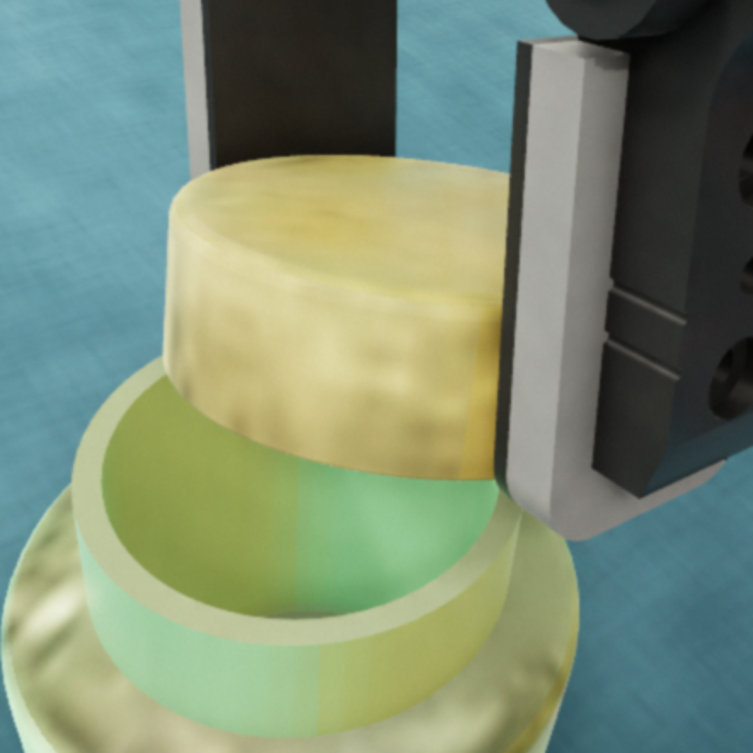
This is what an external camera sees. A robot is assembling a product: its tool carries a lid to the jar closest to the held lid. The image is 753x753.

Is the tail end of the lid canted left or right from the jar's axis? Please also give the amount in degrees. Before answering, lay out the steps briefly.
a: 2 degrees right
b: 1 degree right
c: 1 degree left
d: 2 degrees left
Leading end at [416, 361]
10 mm back along its center line: [427, 264]
If it were straight, that would be at [424, 278]
The difference has a component of 4.2 px right
At about 10.7 px/mm, that's 4.2 / 10.7 = 0.4 mm
Its tail end leans asin(0.4 / 10) = 2° that way, so its leading end points left
So: a
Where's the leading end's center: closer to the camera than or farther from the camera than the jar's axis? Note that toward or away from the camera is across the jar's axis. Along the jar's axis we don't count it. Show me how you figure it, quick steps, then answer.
Leading end at [416, 361], jar at [308, 456]
Gap along the axis ≈ 7.2 mm
Pushed straight on, it lands at [410, 415]
Its miss has a component of 44.8 px farther from the camera
Scale that way ≈ 7.2 px/mm
Offset = 44.8 / 7.2 = 6.2 mm
So: farther
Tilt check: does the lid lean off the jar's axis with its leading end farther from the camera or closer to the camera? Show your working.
If it were straight, the lid would be seen about 50° from end-on
It's seen about 67° from end-on
Its tail end leans 67 - 50 = 17° farther from the camera, so its leading end points closer to the camera
So: closer
